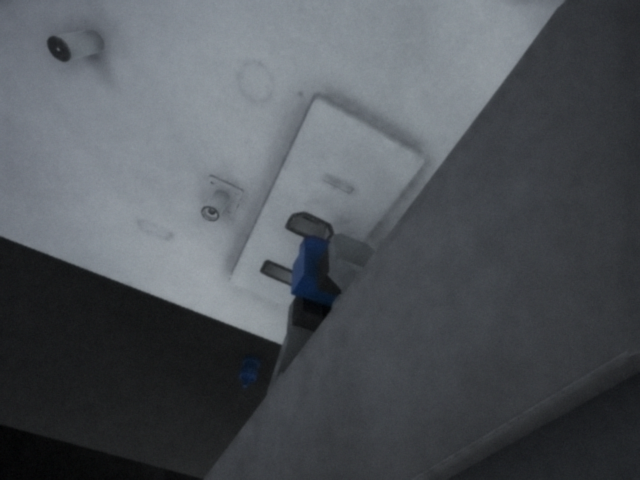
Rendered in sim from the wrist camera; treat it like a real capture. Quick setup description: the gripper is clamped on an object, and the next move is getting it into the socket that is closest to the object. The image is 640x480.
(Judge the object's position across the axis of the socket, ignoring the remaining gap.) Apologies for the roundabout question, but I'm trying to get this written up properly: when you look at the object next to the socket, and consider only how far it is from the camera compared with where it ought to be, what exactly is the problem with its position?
It's too close to the camera

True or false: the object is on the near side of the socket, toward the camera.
True

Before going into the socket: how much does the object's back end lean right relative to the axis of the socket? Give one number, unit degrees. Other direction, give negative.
7
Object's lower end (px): (321, 245)
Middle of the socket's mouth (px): (311, 228)
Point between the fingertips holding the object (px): (329, 273)
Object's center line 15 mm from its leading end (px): (322, 270)
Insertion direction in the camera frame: [0.12, -0.61, 0.78]
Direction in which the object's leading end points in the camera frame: [-0.01, -0.65, 0.76]
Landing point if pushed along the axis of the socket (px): (325, 224)
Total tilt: 7°
